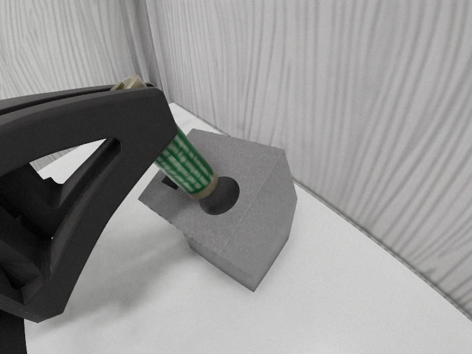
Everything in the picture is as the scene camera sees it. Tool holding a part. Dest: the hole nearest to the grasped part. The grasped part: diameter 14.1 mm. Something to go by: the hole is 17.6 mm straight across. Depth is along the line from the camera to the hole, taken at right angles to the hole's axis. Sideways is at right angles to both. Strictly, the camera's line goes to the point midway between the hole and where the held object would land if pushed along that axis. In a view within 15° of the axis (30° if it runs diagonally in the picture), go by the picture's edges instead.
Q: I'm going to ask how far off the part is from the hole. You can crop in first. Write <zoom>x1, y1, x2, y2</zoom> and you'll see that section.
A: <zoom>150, 130, 260, 240</zoom>
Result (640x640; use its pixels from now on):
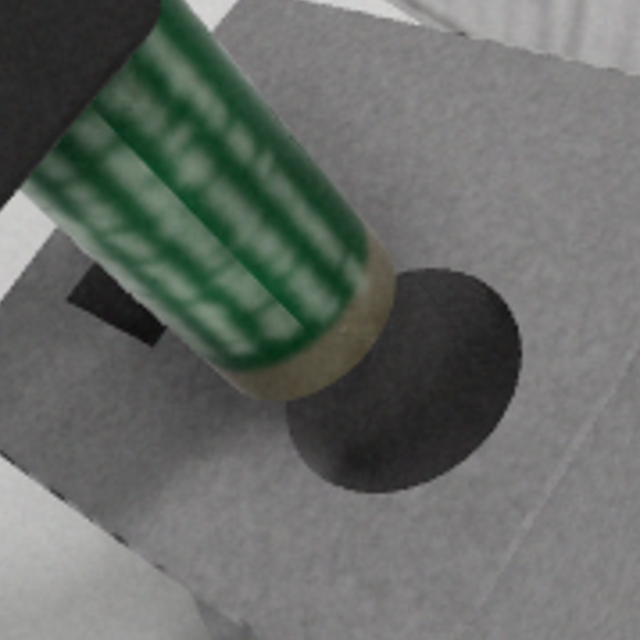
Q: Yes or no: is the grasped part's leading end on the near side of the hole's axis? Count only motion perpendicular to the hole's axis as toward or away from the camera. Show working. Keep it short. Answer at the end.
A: Leading end at (309, 315), hole at (400, 376)
Gap along the axis ≈ 4.7 mm
Pushed straight in, it lands at (340, 350)
Its miss has a component of 58.1 px to the far side
Scale that way ≈ 10.88 px/mm
Offset = 58.1 / 10.88 = 5.3 mm
=> No
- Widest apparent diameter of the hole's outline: 257 px
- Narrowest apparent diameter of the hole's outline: 198 px
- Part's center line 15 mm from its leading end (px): (188, 188)
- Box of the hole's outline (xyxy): [286, 269, 520, 493]
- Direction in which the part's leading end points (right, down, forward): [0.39, 0.53, 0.75]
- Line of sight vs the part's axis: 45°
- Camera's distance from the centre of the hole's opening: 8.9 cm
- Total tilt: 2°
